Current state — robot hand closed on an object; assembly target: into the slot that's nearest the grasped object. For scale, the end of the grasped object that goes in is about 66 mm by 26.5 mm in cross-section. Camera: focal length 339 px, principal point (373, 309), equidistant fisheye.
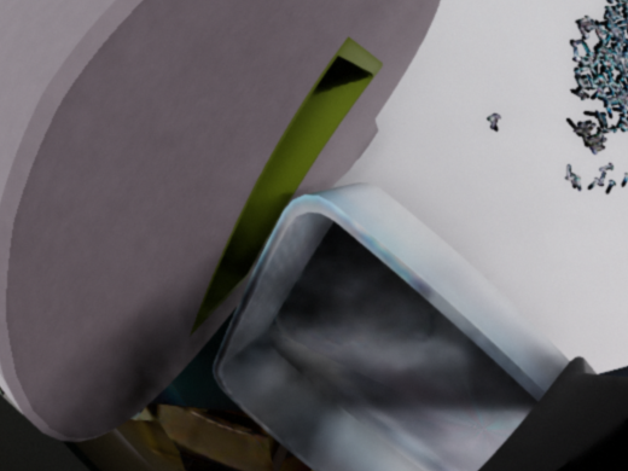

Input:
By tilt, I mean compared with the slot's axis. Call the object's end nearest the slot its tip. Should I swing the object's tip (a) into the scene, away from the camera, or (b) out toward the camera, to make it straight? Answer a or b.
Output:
b

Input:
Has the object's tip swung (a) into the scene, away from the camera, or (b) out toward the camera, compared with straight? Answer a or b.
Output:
a

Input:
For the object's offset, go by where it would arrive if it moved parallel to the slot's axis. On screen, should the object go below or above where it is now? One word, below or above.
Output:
above

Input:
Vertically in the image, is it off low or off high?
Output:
Low

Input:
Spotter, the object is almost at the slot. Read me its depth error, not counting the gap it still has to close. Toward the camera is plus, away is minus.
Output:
-12 mm

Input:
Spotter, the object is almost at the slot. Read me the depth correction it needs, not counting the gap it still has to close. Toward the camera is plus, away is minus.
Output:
+12 mm

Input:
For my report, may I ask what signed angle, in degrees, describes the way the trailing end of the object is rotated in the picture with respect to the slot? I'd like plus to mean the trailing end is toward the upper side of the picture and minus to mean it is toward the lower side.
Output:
-4.5°

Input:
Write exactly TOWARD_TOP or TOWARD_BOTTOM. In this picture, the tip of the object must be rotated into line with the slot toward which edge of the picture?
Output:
TOWARD_BOTTOM
